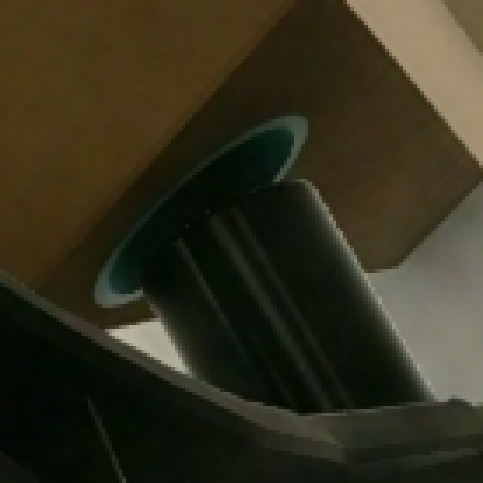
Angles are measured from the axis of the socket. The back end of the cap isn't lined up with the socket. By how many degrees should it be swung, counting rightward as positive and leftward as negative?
+11°

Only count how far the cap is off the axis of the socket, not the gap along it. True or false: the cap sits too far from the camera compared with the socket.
False
